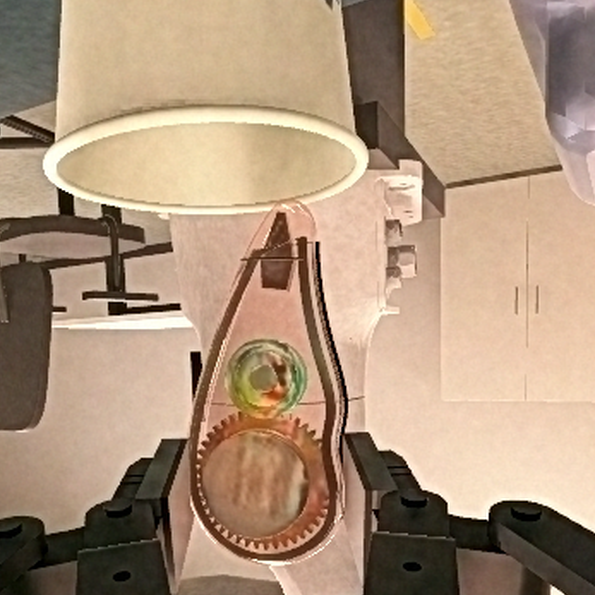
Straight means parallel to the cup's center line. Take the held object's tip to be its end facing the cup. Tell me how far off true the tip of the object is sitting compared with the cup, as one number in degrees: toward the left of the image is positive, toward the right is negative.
-6°
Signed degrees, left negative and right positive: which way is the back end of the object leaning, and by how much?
-6°
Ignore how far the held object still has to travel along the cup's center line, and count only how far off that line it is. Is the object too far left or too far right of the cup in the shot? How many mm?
Right, 18.5 mm
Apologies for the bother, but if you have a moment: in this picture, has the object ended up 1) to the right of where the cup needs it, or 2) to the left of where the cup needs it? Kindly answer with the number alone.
1
